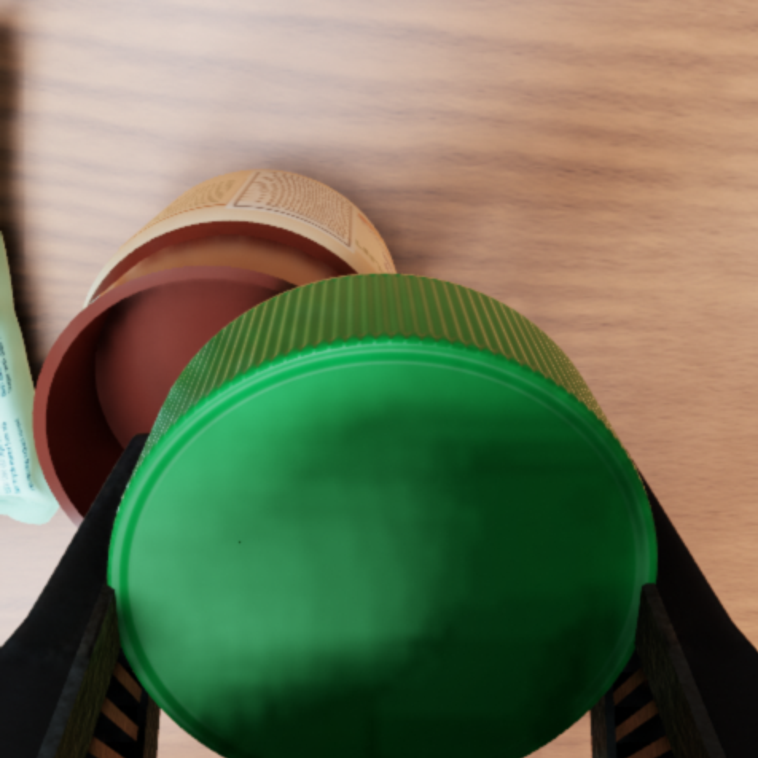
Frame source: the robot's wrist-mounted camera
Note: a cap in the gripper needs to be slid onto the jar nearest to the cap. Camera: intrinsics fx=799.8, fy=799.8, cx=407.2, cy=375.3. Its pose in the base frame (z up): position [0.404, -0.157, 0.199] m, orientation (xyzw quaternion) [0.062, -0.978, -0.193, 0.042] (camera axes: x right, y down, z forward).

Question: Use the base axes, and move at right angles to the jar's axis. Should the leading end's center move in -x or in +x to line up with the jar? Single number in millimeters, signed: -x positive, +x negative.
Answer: -25
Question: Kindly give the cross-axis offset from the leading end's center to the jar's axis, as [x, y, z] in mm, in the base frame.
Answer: [25.4, 1.1, 0.0]
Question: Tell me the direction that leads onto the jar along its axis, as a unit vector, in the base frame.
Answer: [0.00, 0.00, -1.00]
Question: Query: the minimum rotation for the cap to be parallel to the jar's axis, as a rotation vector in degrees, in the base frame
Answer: [0, 0, 0]
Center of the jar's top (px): (221, 442)
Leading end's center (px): (381, 493)
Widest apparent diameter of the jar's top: 370 px
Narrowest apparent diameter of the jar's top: 321 px
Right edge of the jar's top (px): (402, 465)
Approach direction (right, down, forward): [-0.06, -0.38, 0.92]
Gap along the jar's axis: 13 mm
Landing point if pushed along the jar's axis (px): (379, 451)
